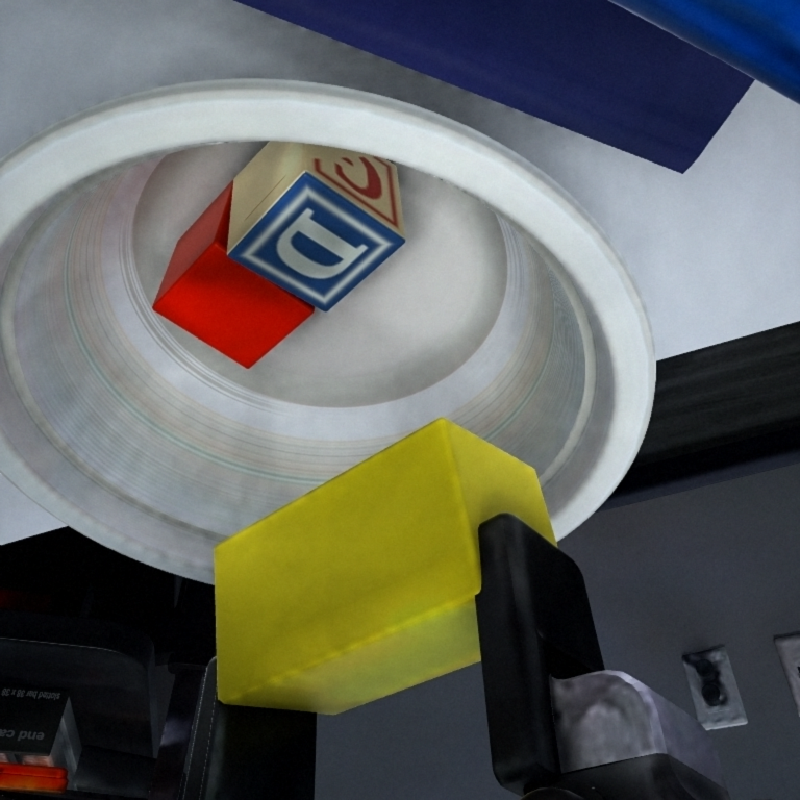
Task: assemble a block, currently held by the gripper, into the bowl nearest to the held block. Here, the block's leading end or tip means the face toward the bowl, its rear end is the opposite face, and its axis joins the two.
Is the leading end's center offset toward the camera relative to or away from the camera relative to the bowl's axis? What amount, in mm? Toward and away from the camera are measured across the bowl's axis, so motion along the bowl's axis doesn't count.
16.8 mm toward

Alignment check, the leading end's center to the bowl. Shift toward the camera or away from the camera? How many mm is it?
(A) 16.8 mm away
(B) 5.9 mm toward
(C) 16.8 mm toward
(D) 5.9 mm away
A

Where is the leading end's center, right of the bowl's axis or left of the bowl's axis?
Right

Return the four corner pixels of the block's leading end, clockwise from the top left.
(211, 544), (441, 413), (535, 467), (319, 573)

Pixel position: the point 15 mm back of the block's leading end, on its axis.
(382, 584)

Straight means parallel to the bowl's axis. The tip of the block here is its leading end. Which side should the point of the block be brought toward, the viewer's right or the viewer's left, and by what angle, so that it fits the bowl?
The viewer's right, 11°

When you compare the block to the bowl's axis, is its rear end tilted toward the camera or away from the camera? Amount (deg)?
8° away

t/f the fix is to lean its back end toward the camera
true

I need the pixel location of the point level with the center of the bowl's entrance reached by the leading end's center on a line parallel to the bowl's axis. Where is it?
(378, 384)

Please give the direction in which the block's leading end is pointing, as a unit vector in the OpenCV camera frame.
[-0.16, -0.82, 0.55]

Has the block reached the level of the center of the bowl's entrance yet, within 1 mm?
No

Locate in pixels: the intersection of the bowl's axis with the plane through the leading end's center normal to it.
(280, 548)

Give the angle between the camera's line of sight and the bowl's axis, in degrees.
49

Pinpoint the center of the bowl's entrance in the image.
(298, 427)

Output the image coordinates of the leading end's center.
(370, 506)
